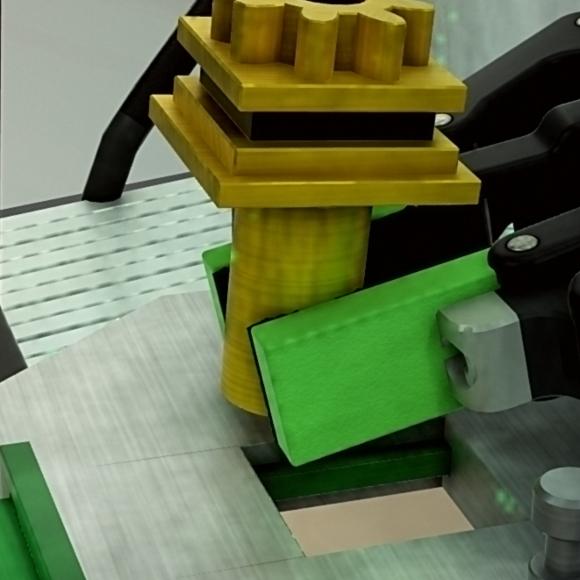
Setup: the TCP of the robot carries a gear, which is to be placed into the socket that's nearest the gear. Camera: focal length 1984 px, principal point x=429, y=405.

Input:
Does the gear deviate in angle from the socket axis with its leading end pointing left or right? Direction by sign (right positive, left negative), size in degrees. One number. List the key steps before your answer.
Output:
Leading end at x=285, y=391
50 mm back along its center line: x=314, y=105
If it were straight, that would be at x=286, y=106
The difference has a component of 27.9 px right
At about 6.38 px/mm, that's 27.9 / 6.38 = 4.4 mm
Its top leans asin(4.4 / 50) = 5° that way, so its leading end points left
Answer: -5

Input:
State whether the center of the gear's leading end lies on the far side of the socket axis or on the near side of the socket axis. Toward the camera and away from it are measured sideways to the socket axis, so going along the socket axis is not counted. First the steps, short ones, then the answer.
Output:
Leading end at x=285, y=391, socket at x=380, y=481
Gap along the axis ≈ 6.4 mm
Pushed straight in, it lands at x=285, y=424
Its miss has a component of 55.8 px to the far side
Scale that way ≈ 2.88 px/mm
Offset = 55.8 / 2.88 = 19.4 mm
Answer: Far side

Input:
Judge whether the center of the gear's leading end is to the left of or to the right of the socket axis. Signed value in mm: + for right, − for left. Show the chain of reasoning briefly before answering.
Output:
Leading end at x=285, y=391, socket at x=380, y=481
Gap along the axis ≈ 6.4 mm
Pushed straight in, it lands at x=285, y=424
Its miss has a component of 96.0 px left
Scale that way ≈ 6.05 px/mm
Offset = 96.0 / 6.05 = 15.9 mm
Answer: -15.9

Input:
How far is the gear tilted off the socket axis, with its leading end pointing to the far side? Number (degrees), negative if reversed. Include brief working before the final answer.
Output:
If it were straight, the gear would be seen about 63° from end-on
It's seen about 65° from end-on
Its top leans 65 - 63 = 2° to the far side, so its leading end points to the near side
Answer: -2

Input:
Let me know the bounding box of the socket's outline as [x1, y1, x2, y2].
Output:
[240, 417, 528, 555]

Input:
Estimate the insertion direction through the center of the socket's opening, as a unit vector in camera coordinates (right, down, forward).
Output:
[-0.04, 0.89, 0.45]

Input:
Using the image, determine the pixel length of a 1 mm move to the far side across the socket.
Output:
3.0

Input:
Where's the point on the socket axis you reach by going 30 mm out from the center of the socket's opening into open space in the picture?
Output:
x=385, y=312

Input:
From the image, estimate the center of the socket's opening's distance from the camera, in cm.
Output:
32.0 cm

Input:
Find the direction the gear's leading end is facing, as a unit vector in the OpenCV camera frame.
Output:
[-0.12, 0.90, 0.43]

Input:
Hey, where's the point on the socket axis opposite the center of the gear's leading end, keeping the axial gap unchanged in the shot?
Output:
x=381, y=447

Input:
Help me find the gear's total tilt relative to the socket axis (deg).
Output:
5 degrees
